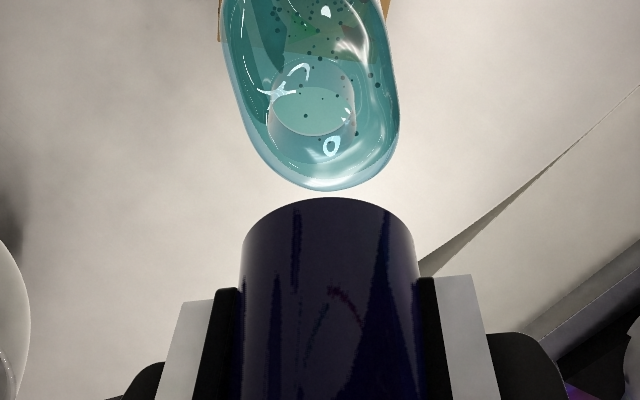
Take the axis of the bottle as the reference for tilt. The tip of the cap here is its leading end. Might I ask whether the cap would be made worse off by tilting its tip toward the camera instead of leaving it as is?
Yes
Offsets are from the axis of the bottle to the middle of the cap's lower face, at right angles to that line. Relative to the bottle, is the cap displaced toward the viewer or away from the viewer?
Away from the viewer
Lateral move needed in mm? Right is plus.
-2.4 mm
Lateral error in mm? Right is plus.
2.4 mm
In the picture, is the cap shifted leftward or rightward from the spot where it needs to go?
It's shifted rightward.
